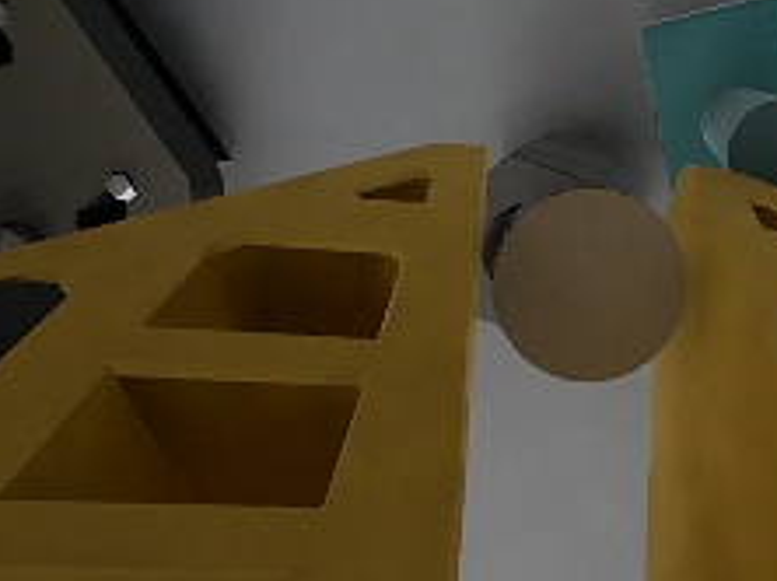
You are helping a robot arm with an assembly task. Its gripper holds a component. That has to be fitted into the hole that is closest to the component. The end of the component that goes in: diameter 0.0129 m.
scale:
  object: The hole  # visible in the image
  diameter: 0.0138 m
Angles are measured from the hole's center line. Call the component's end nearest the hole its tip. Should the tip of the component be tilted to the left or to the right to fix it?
The tip should be tilted to the right.
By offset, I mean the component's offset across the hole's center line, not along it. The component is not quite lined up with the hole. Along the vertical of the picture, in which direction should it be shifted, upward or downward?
Downward
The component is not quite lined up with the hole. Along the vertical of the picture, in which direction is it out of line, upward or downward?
Upward
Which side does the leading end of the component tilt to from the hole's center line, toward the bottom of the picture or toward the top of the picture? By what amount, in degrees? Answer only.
8 deg down
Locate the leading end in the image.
x=551, y=241
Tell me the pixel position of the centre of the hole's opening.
x=530, y=252
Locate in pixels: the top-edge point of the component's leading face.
x=550, y=194
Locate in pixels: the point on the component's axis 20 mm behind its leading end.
x=564, y=255
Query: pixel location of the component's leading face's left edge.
x=503, y=241
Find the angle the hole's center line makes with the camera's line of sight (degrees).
16
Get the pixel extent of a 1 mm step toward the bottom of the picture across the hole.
7.1
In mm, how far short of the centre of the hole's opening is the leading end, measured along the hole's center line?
2.0 mm
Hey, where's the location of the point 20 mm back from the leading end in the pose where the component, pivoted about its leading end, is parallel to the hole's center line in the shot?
x=527, y=282
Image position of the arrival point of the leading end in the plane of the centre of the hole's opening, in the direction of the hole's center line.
x=553, y=238
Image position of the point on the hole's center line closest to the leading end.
x=528, y=256
